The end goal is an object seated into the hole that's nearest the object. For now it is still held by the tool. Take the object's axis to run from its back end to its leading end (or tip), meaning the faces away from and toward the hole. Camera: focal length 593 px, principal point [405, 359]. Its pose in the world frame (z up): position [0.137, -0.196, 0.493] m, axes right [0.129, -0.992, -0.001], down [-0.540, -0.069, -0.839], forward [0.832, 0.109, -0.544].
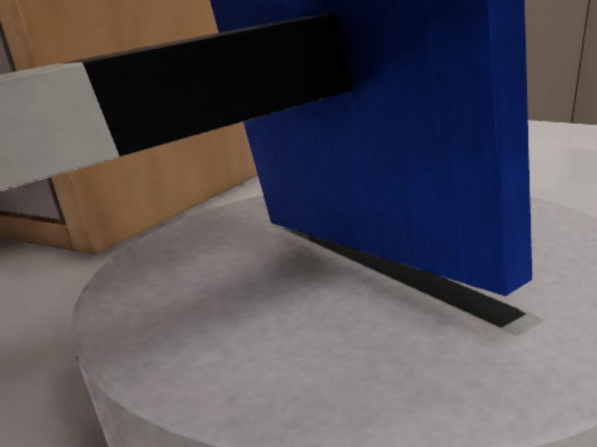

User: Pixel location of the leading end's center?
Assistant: [377, 246]
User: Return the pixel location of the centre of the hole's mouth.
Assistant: [387, 264]
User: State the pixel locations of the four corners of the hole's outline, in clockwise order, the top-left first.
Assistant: [282, 228], [309, 220], [528, 313], [501, 328]
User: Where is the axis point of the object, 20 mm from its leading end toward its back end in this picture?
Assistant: [360, 151]
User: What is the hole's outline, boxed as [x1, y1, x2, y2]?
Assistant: [282, 220, 528, 328]
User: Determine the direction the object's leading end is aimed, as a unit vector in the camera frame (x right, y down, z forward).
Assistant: [0.14, 0.83, 0.54]
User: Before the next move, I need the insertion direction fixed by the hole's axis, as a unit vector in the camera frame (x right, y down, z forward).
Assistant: [0.00, 0.84, 0.54]
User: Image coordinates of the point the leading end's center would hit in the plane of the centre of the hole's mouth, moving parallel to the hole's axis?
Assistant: [379, 289]
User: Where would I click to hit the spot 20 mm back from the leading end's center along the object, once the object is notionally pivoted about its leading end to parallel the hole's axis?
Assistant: [375, 150]
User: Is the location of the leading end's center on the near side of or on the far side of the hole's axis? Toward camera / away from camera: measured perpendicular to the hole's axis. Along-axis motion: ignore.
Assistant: near side
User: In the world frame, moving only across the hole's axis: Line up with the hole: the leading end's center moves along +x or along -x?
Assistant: +x
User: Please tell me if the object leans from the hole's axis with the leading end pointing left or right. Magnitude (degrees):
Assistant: 8 deg right
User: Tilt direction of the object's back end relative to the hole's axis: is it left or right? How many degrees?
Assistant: 8 deg left
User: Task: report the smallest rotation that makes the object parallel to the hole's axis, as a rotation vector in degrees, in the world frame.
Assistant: [8, 1, 0]
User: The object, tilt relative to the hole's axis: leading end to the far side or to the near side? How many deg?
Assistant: 0 deg
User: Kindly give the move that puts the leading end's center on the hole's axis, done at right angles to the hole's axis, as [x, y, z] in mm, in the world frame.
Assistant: [13.7, 0.1, 0.0]
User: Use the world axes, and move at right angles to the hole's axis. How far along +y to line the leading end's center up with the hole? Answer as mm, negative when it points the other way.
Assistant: 0.1
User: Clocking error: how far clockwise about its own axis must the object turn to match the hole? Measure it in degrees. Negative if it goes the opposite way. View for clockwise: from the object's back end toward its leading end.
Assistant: -1
